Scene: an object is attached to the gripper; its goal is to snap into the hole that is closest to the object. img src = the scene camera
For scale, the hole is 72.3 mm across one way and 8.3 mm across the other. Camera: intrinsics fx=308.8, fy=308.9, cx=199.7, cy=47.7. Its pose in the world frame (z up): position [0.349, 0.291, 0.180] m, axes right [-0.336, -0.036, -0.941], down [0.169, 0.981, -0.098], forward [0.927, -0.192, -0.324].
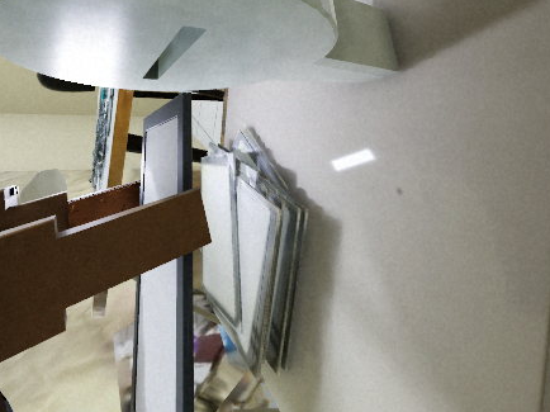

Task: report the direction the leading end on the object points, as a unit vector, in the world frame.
[0.17, -0.99, 0.00]

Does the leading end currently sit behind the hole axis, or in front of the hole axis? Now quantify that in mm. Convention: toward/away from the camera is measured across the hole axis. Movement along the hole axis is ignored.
5.5 mm behind

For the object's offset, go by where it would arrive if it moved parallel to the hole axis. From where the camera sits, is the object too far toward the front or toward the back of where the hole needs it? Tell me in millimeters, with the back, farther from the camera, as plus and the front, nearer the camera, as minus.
+5.5 mm

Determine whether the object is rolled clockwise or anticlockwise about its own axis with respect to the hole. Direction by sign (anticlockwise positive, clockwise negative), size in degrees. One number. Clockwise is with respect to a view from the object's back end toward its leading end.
-0.5

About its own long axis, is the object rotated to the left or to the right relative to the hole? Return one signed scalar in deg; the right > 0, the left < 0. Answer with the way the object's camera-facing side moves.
0.5

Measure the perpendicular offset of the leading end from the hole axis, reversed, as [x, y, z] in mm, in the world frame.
[-5.7, -0.9, -0.2]

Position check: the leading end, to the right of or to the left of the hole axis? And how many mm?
1.5 mm left

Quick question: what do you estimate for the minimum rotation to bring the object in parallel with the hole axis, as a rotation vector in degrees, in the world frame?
[0, 0, -1]

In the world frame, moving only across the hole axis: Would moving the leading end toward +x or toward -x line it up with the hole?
-x
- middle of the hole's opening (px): (167, 59)
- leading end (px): (162, 108)
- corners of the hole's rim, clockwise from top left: (182, 25), (207, 29), (157, 79), (141, 78)
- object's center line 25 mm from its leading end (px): (160, 173)
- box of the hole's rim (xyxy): [141, 25, 207, 79]

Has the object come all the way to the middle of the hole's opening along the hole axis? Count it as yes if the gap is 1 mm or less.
no
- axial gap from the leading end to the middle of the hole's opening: 19.3 mm
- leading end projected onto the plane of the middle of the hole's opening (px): (163, 63)
